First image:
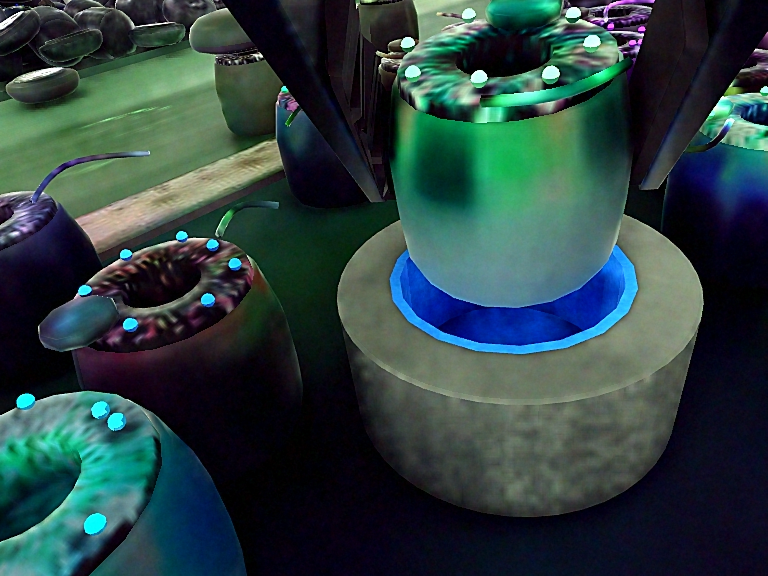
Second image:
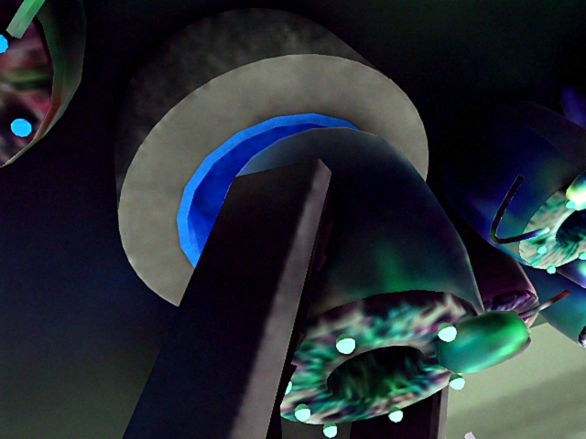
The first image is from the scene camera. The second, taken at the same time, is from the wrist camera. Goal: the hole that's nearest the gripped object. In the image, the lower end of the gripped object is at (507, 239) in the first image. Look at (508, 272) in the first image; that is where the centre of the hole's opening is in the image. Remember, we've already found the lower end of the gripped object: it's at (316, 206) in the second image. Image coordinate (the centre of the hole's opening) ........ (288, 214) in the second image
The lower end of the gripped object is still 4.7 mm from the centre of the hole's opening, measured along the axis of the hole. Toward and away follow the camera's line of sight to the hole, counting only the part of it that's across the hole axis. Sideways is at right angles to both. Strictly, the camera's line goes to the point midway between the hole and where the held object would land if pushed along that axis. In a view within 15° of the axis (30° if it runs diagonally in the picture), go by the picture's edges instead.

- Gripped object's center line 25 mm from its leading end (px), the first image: (505, 152)
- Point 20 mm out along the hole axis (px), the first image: (508, 199)
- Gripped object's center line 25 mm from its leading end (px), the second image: (343, 282)
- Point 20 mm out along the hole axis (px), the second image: (314, 265)
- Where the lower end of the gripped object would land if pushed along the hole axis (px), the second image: (310, 195)
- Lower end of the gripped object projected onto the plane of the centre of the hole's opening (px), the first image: (507, 255)

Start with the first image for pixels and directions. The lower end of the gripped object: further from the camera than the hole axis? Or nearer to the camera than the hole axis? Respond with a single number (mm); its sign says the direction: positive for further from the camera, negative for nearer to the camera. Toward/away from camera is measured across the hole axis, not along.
+7.8

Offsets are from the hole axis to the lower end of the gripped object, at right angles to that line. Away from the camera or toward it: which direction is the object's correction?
Toward the camera.

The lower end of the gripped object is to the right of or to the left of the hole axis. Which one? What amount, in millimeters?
0.1 mm left

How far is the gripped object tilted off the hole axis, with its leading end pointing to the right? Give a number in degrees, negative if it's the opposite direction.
+1

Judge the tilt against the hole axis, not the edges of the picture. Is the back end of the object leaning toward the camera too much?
Yes

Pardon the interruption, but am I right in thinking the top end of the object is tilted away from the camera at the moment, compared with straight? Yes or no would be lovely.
No

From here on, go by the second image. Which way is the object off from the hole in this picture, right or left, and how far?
Right, 7.6 mm

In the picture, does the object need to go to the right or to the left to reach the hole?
It needs to go to the left.
